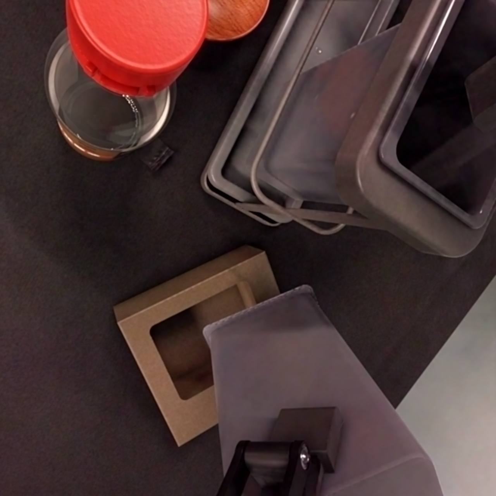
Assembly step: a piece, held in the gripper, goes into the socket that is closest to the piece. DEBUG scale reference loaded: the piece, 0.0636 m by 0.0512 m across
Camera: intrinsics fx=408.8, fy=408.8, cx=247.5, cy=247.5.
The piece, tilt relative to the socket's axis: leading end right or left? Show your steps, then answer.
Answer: Leading end at (271, 343)
50 mm back along its center line: (292, 397)
If it were straight, that would be at (319, 383)
The difference has a component of 25.3 px left
At about 2.03 px/mm, that's 25.3 / 2.03 = 12.5 mm
Its rear end leans asin(12.5 / 50) = 14° that way, so its leading end points right
Answer: Right

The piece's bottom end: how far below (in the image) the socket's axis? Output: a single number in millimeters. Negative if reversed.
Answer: -6.1

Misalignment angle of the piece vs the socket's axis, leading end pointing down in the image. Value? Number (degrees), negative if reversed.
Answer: -6

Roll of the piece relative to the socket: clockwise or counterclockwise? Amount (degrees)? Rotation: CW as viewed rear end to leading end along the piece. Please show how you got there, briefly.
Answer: Across its leading end, its midline runs from (218, 365) to (324, 321)
Matched to the socket, that would run from (217, 364) to (324, 322)
So it's rolled about 2° counterclockwise
Answer: 2° counterclockwise
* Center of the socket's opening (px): (214, 340)
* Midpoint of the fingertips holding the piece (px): (336, 483)
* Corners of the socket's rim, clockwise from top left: (146, 328), (246, 278), (274, 350), (182, 403)
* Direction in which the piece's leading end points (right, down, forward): [-0.13, -0.25, 0.96]
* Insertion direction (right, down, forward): [-0.38, -0.14, 0.92]
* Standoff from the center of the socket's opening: 31.3 mm
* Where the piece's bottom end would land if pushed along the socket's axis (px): (250, 325)
